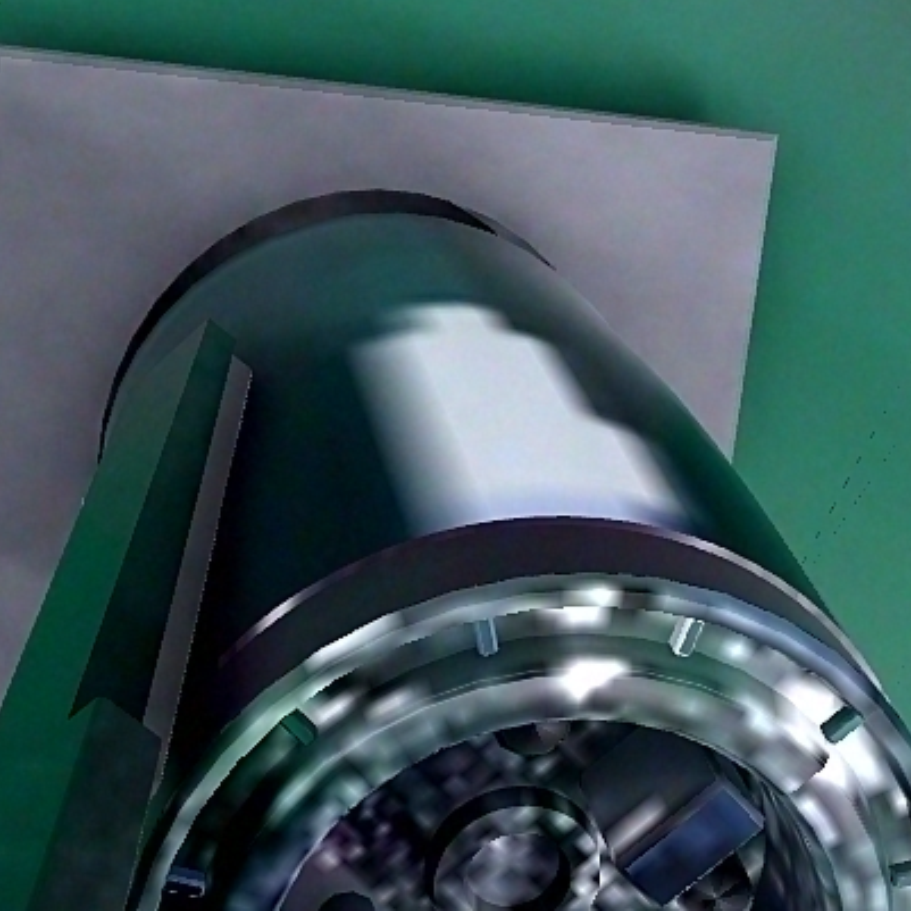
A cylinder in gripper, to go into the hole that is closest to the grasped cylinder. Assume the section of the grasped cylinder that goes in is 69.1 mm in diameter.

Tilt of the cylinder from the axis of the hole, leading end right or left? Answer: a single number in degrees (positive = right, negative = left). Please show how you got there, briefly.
Leading end at (375, 471)
50 mm back along its center line: (449, 683)
If it were straight, that would be at (517, 609)
The difference has a component of 63.7 px left
At about 9.61 px/mm, that's 63.7 / 9.61 = 6.6 mm
Its tail end leans asin(6.6 / 50) = 8° that way, so its leading end points right
Answer: 8
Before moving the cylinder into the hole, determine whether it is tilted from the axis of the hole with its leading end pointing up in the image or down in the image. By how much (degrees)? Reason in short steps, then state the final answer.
Leading end at (375, 471)
50 mm back along its center line: (449, 683)
If it were straight, that would be at (517, 609)
The difference has a component of 72.4 px down in the image
At about 9.74 px/mm, that's 72.4 / 9.74 = 7.4 mm
Its tail end leans asin(7.4 / 50) = 9° that way, so its leading end points up in the image
Answer: 9° up
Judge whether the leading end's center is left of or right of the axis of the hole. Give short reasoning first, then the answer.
Leading end at (375, 471), hole at (366, 456)
Gap along the axis ≈ 6.5 mm
Pushed straight in, it lands at (361, 458)
Its miss has a component of 5.0 px left
Scale that way ≈ 7.41 px/mm
Offset = 5.0 / 7.41 = 0.7 mm
Answer: Left
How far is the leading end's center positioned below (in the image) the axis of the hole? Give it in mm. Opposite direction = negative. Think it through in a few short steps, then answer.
Leading end at (375, 471), hole at (366, 456)
Gap along the axis ≈ 6.5 mm
Pushed straight in, it lands at (361, 458)
Its miss has a component of 1.5 px down in the image
Scale that way ≈ 7.49 px/mm
Offset = 1.5 / 7.49 = 0.2 mm
Answer: 0.2
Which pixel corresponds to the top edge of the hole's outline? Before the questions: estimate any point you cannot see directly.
(367, 189)
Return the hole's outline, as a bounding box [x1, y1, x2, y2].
[99, 190, 615, 714]
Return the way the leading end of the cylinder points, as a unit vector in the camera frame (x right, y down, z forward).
[-0.11, -0.26, 0.96]
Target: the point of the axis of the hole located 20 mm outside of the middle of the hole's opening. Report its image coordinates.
(412, 500)
